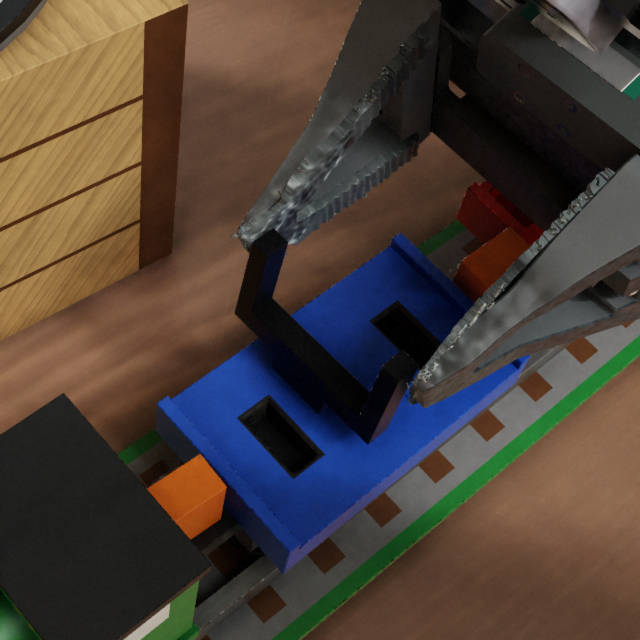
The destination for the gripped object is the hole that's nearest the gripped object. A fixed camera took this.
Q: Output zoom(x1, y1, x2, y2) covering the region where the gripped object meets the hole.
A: zoom(170, 270, 470, 570)
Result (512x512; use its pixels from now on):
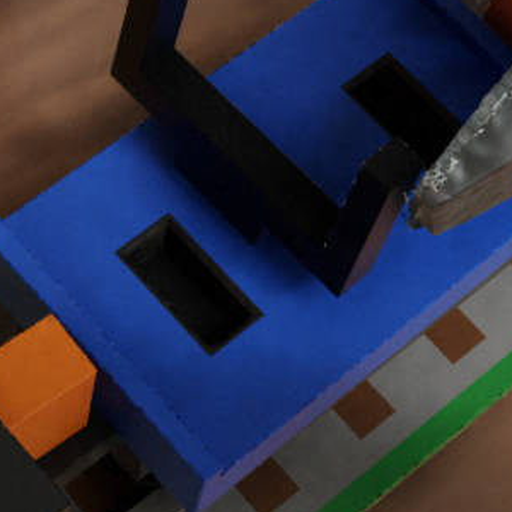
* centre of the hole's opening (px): (189, 283)
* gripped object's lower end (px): (227, 199)
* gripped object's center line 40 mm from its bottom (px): (276, 66)
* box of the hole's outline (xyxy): [123, 220, 255, 348]
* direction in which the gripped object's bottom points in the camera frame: [-0.20, 0.55, 0.81]
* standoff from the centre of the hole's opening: 1.7 mm
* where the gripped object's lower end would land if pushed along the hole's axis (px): (225, 203)
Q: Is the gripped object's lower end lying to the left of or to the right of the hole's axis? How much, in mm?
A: right, 2.6 mm
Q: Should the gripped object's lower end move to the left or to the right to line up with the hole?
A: left
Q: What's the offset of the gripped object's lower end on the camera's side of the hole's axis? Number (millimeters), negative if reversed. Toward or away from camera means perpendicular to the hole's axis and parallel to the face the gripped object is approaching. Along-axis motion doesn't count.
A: -16.1
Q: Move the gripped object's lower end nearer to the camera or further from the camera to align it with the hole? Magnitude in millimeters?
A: nearer, 16.1 mm
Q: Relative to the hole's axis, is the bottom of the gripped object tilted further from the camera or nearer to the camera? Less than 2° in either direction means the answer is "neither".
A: nearer
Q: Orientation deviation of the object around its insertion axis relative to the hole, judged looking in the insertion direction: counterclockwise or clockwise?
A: counterclockwise
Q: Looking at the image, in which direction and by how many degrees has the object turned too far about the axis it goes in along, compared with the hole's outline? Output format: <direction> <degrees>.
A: counterclockwise 2
